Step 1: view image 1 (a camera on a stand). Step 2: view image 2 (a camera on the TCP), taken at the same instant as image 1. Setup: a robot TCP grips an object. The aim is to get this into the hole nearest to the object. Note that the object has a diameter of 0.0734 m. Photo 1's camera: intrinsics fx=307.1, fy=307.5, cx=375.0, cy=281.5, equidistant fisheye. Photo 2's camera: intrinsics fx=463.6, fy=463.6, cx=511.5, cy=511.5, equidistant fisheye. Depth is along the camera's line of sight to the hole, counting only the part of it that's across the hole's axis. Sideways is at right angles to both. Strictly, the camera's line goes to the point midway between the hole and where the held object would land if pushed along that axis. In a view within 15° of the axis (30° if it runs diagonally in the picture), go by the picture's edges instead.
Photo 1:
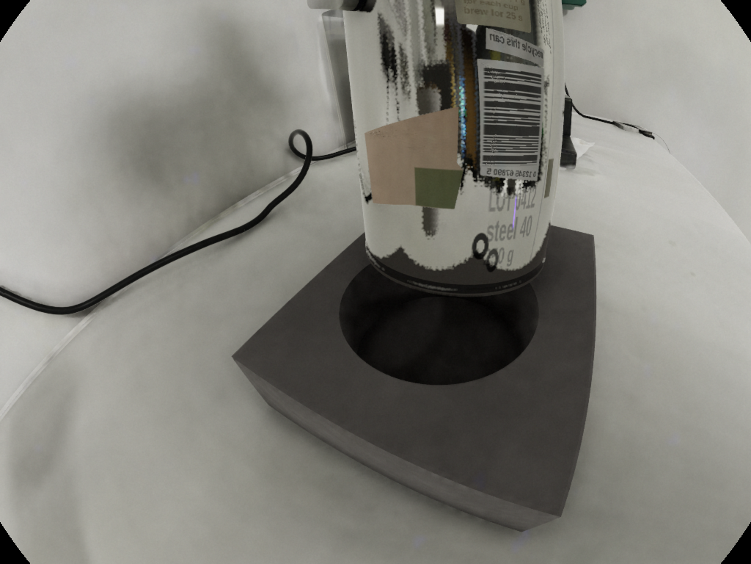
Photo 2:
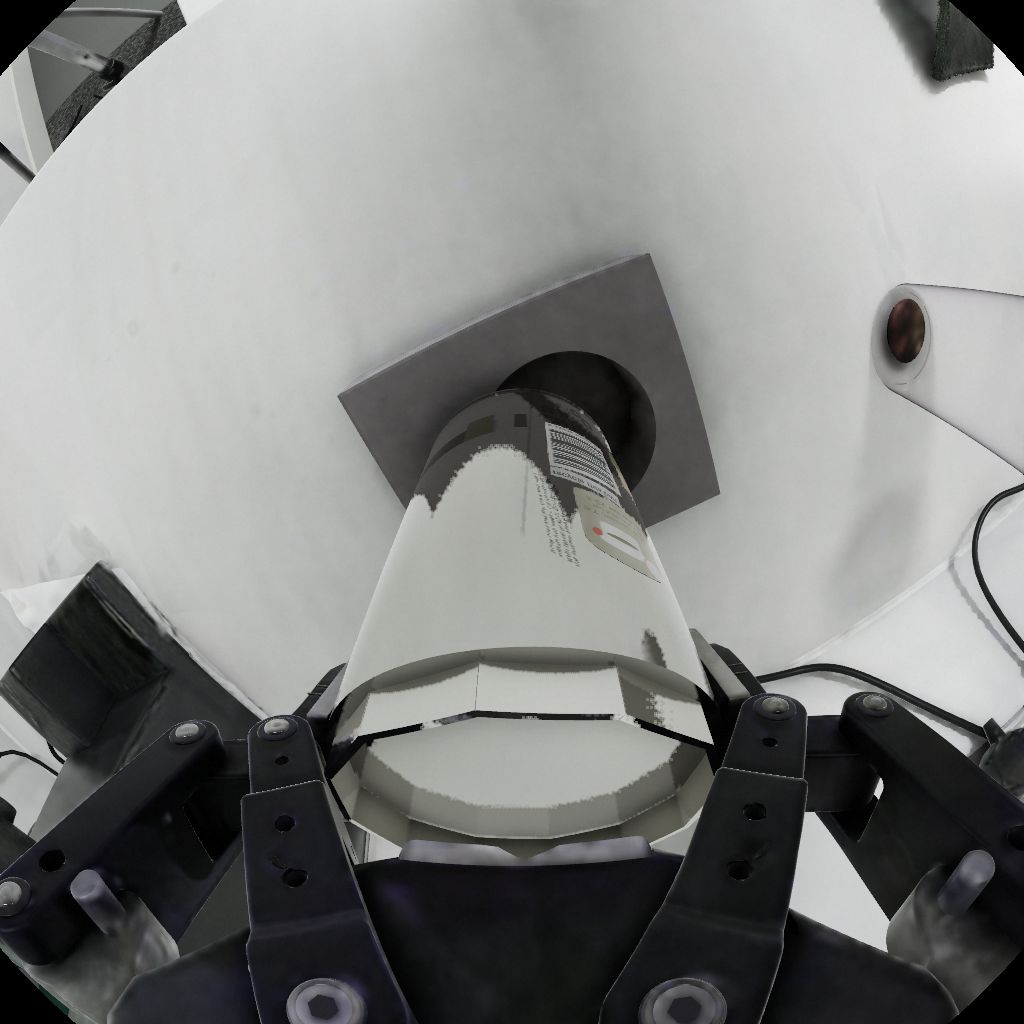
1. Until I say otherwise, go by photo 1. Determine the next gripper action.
Tilt the object's tail end 2.7 degrees to the left and 5.2 degrees nearer to the camera, pivoting on its leading end. Move the object 6.6 mm to the left and 23.5 mm nearer to the camera. Then slide it straight in.
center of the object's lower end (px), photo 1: [455, 242]
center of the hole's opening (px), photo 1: [438, 297]
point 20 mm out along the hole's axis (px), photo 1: [437, 252]
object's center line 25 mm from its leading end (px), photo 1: [458, 183]
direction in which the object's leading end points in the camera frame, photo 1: [0.08, 0.83, 0.56]
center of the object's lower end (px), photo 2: [520, 479]
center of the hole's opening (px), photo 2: [570, 441]
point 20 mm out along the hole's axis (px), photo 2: [581, 459]
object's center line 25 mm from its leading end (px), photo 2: [521, 511]
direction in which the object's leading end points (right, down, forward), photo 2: [0.01, -0.50, 0.87]
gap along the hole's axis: 8.9 mm
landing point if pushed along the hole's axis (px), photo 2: [518, 470]
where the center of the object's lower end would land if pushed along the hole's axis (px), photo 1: [455, 260]
